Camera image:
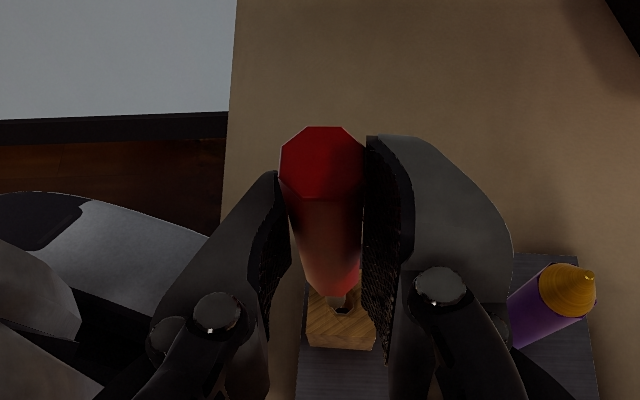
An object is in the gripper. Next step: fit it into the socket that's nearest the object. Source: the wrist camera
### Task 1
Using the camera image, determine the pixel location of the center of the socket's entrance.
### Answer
(342, 300)
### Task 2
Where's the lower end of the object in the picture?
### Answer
(335, 298)
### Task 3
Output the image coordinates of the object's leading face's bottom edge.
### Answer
(335, 308)
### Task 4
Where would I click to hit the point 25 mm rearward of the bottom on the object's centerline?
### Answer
(334, 283)
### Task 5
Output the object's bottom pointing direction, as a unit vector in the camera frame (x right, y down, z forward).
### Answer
[0.05, 0.42, 0.91]
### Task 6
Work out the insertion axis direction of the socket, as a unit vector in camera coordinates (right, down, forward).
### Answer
[0.04, 0.43, 0.90]
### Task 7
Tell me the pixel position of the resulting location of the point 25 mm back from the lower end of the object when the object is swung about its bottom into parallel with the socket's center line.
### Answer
(335, 282)
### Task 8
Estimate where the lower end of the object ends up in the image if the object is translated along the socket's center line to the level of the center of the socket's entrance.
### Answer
(335, 302)
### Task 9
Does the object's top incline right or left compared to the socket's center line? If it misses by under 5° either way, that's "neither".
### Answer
neither
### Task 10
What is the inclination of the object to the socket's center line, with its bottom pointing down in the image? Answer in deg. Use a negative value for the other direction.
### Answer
-0.7
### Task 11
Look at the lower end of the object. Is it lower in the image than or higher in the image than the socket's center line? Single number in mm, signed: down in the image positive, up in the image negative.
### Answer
0.4
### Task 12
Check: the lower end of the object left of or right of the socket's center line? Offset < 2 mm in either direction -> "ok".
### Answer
left
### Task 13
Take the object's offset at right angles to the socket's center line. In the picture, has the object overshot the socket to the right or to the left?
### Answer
It has overshot to the left.
